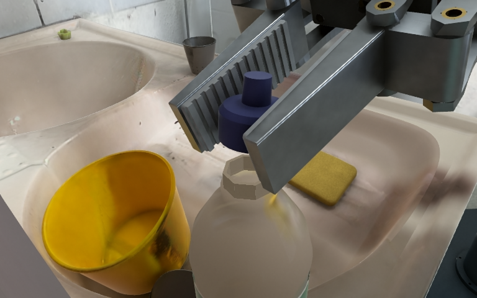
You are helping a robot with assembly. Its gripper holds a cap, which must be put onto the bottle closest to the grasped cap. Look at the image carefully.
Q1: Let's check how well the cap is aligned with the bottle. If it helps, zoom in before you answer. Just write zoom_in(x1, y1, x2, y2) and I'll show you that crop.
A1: zoom_in(180, 70, 340, 230)
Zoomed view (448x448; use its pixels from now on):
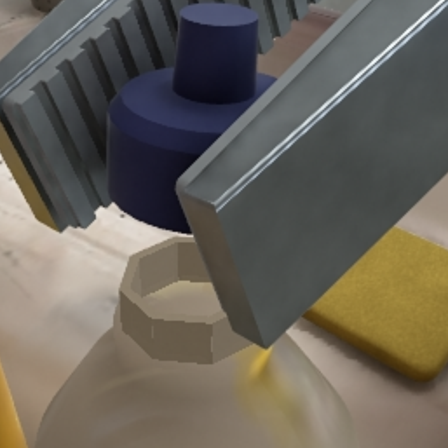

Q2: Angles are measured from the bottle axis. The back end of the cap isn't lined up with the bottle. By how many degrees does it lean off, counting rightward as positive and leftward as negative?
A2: +4°

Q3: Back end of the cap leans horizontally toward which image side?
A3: Right

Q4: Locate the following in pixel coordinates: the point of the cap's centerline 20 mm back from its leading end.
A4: [217, 31]

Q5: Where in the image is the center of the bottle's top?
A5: [192, 276]

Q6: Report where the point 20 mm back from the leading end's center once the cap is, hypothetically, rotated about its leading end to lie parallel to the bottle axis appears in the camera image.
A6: [205, 37]

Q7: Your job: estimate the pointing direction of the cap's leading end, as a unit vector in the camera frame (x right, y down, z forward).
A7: [-0.04, 0.88, 0.47]

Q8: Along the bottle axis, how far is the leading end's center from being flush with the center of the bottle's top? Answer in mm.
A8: 14.9 mm

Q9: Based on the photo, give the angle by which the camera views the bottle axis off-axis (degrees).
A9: 53 degrees

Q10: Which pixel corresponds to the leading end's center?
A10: [207, 187]

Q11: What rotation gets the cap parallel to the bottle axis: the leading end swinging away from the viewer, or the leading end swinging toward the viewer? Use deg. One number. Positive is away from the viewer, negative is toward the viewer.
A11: +6

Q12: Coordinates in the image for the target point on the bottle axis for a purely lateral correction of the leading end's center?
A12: [189, 181]

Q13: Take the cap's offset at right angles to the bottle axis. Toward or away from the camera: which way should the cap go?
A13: Away from the camera

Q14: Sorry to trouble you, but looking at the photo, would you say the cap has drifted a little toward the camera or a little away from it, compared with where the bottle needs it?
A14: toward

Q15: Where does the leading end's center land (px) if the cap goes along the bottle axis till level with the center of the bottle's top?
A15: [208, 283]

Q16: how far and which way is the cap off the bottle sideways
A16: 2.2 mm right

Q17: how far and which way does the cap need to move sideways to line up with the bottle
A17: 2.2 mm left
